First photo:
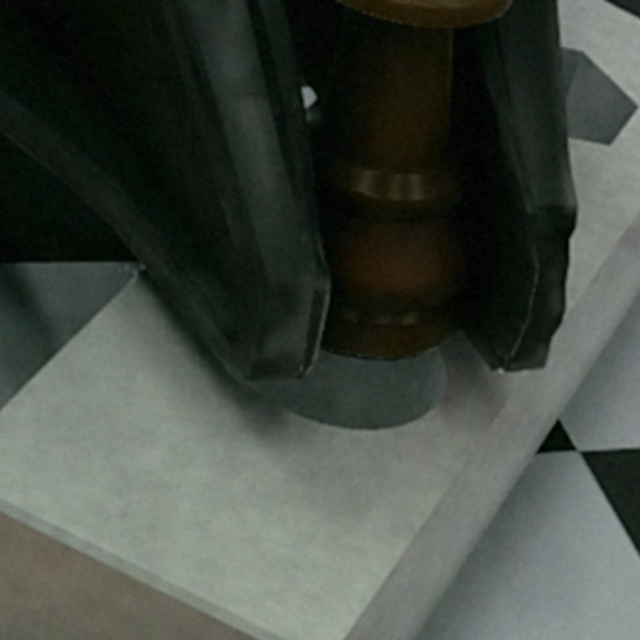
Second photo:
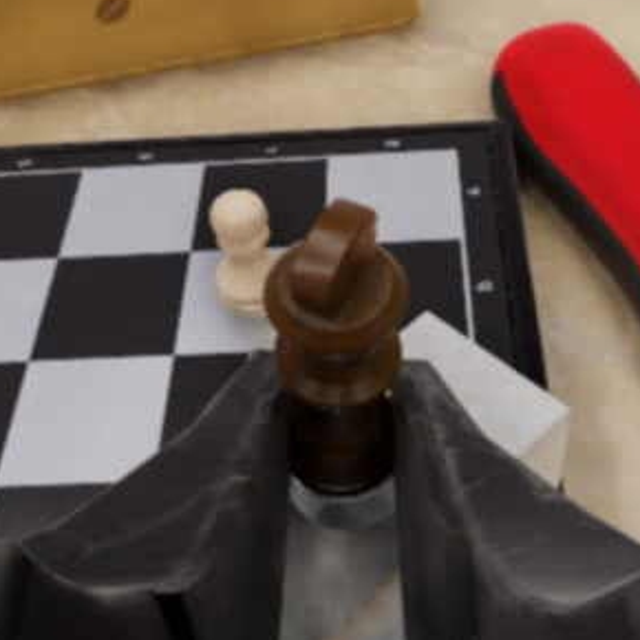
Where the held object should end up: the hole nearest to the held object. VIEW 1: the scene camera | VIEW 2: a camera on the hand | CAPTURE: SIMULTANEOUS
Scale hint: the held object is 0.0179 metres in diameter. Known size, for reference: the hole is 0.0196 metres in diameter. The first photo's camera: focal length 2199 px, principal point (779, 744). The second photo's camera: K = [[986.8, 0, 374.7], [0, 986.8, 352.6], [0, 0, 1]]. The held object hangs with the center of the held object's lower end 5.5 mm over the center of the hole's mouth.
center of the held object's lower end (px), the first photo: (359, 306)
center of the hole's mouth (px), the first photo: (334, 351)
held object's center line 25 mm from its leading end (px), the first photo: (398, 29)
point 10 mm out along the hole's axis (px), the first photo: (362, 260)
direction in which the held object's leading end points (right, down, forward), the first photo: [-0.24, 0.73, 0.64]
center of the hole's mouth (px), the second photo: (349, 474)
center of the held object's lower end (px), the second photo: (342, 452)
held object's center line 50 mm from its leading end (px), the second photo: (334, 260)
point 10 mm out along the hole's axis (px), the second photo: (344, 438)
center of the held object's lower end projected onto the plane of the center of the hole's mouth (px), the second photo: (345, 471)
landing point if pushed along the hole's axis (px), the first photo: (344, 355)

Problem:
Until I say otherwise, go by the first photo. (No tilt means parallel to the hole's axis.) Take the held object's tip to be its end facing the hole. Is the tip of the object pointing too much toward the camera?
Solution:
Yes

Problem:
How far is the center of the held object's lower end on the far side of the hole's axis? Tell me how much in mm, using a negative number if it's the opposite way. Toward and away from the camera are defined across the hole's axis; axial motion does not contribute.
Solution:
0

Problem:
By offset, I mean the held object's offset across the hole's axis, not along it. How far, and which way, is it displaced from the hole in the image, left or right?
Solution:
1 mm right

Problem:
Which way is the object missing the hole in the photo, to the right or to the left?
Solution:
It's missing it to the right.

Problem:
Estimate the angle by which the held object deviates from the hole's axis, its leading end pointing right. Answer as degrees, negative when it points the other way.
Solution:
8

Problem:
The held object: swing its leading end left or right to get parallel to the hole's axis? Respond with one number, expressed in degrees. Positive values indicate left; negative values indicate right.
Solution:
8
